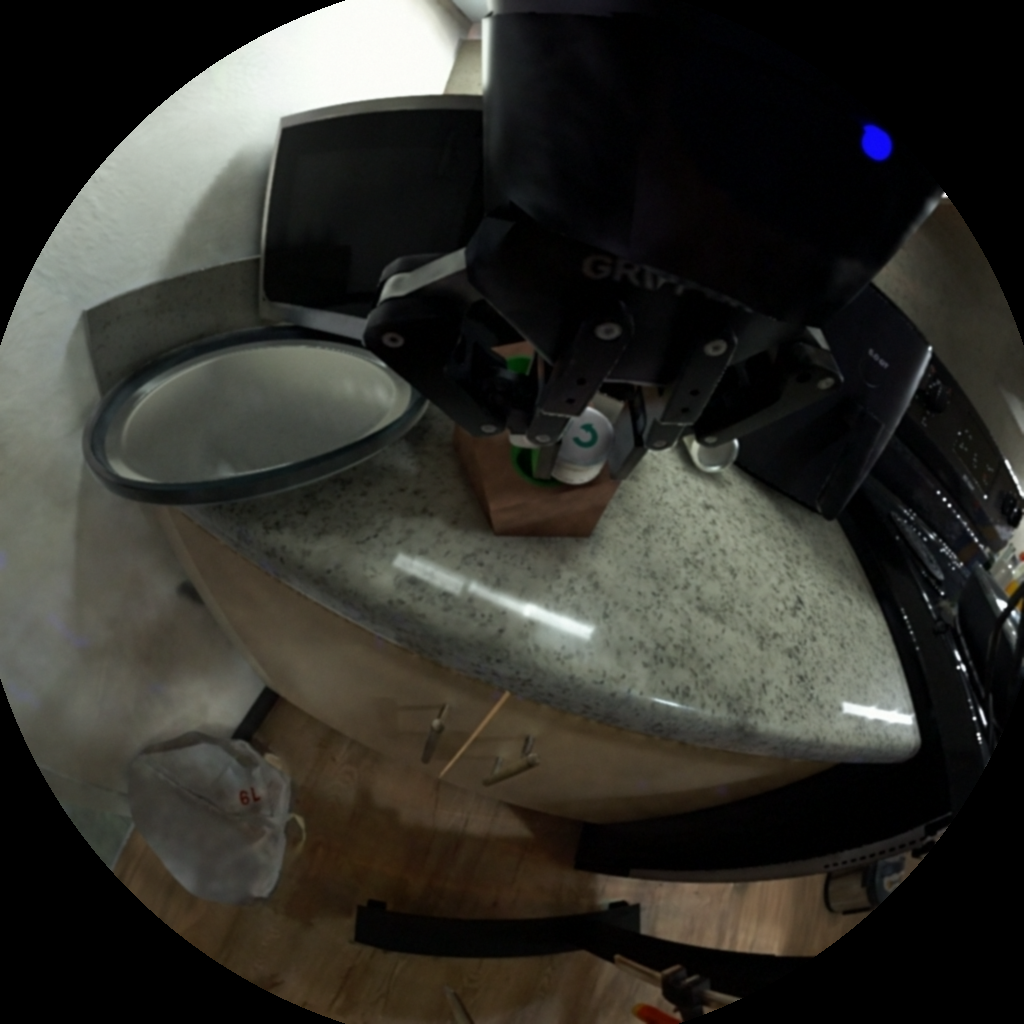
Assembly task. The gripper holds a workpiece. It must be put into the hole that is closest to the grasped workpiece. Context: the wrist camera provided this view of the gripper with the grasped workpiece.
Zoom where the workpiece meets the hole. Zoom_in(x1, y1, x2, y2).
zoom_in(480, 350, 690, 560)
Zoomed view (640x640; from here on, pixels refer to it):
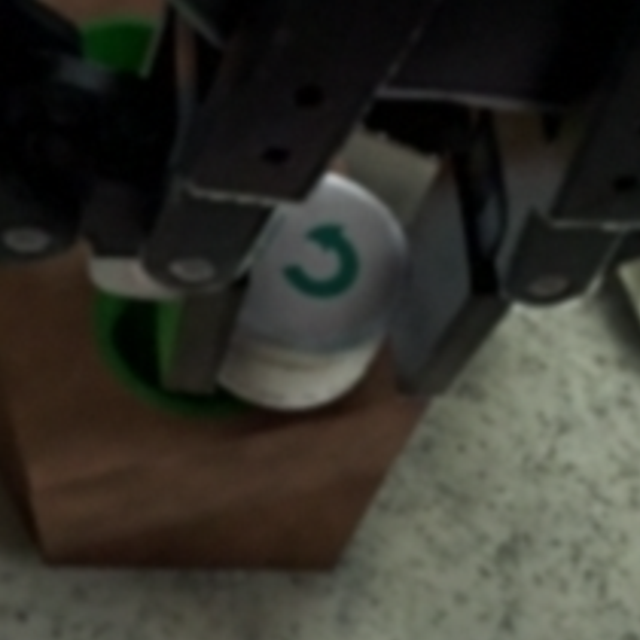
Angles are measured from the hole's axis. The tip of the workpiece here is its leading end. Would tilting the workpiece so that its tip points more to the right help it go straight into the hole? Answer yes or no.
yes
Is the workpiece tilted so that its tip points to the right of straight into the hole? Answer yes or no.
no
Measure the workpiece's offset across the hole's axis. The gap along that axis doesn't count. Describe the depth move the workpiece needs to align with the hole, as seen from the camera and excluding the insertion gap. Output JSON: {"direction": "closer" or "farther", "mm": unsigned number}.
{"direction": "farther", "mm": 1.6}
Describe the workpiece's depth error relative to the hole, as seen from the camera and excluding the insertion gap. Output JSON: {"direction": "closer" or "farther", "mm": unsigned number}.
{"direction": "closer", "mm": 1.6}
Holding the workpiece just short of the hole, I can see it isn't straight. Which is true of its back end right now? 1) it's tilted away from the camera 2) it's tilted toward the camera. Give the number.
2
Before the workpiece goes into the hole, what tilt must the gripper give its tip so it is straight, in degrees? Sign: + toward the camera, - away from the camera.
+5°
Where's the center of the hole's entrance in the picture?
(205, 316)
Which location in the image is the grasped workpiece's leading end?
(282, 317)
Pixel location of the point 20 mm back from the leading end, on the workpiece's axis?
(305, 265)
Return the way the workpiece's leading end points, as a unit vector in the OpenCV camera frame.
[-0.02, 0.23, 0.97]
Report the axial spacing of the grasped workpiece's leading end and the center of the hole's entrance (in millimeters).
7.3 mm
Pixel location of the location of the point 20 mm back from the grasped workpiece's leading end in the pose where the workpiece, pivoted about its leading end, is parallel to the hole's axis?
(298, 253)
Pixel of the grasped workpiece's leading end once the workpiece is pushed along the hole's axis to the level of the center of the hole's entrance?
(277, 338)
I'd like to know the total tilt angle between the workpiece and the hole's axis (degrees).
6°
